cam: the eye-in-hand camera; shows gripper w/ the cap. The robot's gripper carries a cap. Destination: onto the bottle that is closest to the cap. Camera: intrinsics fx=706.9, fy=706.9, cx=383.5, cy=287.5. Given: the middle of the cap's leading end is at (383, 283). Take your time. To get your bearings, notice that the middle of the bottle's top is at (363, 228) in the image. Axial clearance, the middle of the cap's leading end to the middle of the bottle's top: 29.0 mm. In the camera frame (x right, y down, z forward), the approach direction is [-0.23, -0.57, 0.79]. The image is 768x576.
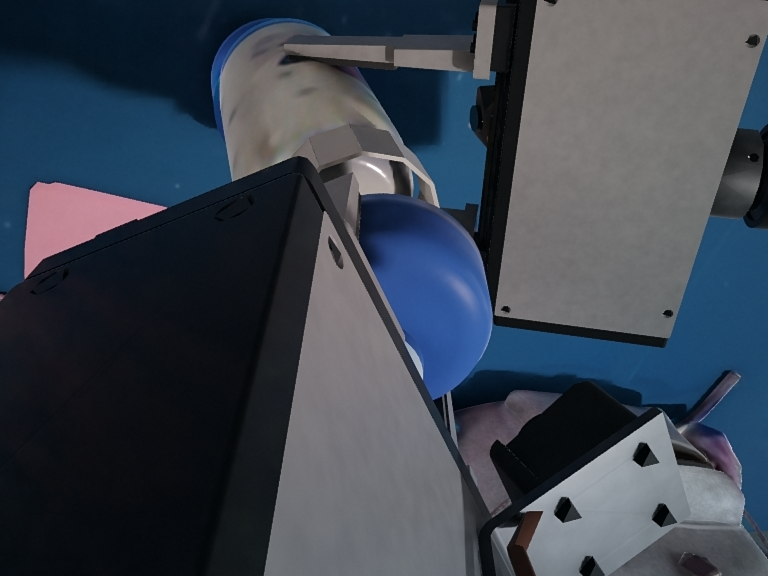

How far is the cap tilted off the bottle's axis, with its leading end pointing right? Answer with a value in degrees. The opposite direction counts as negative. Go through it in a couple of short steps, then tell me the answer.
Leading end at (383, 283)
10 mm back along its center line: (382, 302)
If it were straight, that would be at (391, 302)
The difference has a component of 8.5 px left
At about 3.47 px/mm, that's 8.5 / 3.47 = 2.4 mm
Its tail end leans asin(2.4 / 10) = 14° that way, so its leading end points right
Final answer: 14
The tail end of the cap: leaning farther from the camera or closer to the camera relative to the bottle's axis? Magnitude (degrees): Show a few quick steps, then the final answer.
Leading end at (383, 283)
10 mm back along its center line: (382, 302)
If it were straight, that would be at (391, 302)
The difference has a component of 2.6 px closer to the camera
At about 2.71 px/mm, that's 2.6 / 2.71 = 1.0 mm
Its tail end leans asin(1.0 / 10) = 6° that way, so its leading end points farther from the camera
Final answer: Closer, 6°
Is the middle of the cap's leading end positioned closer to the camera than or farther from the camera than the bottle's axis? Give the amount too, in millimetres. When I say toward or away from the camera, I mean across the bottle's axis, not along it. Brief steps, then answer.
Leading end at (383, 283), bottle at (363, 228)
Gap along the axis ≈ 29.0 mm
Pushed straight on, it lands at (363, 234)
Its miss has a component of 5.8 px farther from the camera
Scale that way ≈ 2.55 px/mm
Offset = 5.8 / 2.55 = 2.3 mm
Final answer: Farther, 2.3 mm
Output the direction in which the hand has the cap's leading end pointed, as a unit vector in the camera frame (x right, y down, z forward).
[0.03, -0.57, 0.82]
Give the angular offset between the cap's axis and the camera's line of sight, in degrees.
34°
